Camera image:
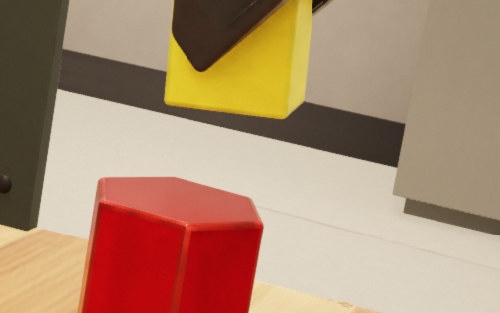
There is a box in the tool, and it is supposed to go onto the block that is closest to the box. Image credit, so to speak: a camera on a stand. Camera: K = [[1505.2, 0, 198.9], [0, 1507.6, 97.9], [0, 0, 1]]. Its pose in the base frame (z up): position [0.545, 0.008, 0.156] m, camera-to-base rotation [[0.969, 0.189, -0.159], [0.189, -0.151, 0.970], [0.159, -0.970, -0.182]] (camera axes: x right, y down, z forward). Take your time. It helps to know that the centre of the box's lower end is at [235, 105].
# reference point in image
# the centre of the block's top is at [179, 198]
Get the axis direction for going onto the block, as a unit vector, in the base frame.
[0.00, 0.00, -1.00]
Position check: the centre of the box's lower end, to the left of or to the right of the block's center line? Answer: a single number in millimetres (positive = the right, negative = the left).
9
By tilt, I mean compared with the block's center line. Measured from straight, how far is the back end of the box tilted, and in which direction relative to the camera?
2°, away from the camera
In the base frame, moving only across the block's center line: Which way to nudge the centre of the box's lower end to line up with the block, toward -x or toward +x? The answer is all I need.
-x
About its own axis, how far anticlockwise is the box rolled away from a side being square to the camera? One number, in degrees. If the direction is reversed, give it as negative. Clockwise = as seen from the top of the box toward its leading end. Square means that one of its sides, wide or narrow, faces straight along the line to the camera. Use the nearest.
-10
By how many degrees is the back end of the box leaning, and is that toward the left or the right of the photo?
4°, toward the left.
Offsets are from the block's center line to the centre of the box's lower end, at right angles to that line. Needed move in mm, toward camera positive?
24 mm
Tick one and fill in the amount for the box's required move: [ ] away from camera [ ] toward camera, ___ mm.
Toward camera, 24 mm
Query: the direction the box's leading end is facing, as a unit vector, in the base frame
[0.08, -0.02, -1.00]
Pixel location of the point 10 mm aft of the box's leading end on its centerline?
[239, 64]
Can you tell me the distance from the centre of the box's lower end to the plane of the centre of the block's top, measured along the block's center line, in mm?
19
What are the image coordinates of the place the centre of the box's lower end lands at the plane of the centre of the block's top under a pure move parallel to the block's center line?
[222, 180]
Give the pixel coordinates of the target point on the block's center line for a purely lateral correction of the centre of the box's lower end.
[192, 117]
